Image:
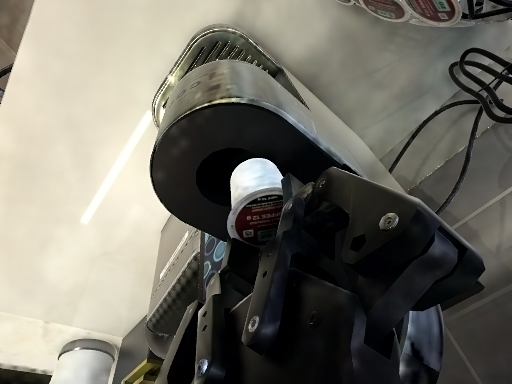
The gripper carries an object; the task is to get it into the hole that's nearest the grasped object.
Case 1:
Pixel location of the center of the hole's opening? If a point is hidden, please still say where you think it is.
[232, 179]
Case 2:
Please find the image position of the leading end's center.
[254, 178]
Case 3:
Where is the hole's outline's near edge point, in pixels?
[226, 147]
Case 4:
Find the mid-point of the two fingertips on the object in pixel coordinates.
[269, 213]
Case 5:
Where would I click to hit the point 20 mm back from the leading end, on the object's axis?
[260, 195]
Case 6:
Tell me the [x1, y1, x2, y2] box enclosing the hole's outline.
[195, 147, 267, 206]
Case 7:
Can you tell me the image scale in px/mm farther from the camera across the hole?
1.1
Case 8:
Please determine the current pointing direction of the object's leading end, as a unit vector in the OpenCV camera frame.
[-0.19, -0.61, 0.77]
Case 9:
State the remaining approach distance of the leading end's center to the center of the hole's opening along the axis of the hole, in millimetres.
14 mm
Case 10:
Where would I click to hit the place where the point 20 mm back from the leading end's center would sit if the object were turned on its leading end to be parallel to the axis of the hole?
[258, 195]
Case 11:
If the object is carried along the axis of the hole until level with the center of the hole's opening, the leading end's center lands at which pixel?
[252, 167]
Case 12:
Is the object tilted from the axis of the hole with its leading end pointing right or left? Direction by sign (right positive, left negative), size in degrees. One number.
-4
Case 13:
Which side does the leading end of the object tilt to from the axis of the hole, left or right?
left
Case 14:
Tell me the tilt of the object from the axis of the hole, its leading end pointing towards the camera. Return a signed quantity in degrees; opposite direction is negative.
1
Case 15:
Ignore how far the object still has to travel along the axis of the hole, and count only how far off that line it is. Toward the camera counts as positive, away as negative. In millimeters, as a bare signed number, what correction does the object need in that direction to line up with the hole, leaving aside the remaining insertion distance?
-8
